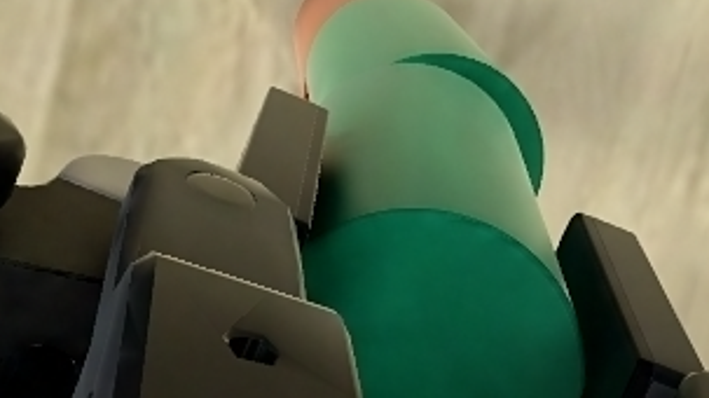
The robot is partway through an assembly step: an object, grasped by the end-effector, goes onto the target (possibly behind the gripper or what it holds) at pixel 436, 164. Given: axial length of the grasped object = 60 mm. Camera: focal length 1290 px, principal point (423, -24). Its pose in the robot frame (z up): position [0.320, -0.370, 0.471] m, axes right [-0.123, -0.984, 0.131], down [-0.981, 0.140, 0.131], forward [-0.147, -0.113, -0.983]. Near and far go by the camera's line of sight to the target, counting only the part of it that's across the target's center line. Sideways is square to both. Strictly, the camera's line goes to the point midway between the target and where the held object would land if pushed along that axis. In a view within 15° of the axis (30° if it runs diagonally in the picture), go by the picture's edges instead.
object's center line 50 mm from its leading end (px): (412, 330)
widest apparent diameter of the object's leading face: 226 px
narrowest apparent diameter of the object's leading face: 218 px
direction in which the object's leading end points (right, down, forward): [-0.02, -0.14, 0.99]
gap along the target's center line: 2 mm
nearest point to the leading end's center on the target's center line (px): (438, 167)
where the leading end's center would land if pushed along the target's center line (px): (406, 169)
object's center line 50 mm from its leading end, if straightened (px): (472, 325)

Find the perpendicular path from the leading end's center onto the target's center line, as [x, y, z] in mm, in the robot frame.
[0.0, -4.0, 0.0]

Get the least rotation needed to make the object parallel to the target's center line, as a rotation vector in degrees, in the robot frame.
[6, 0, 0]

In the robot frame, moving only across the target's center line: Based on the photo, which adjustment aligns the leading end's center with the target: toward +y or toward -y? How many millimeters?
-y, 4 mm

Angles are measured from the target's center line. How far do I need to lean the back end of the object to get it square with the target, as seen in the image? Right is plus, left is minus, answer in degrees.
6°
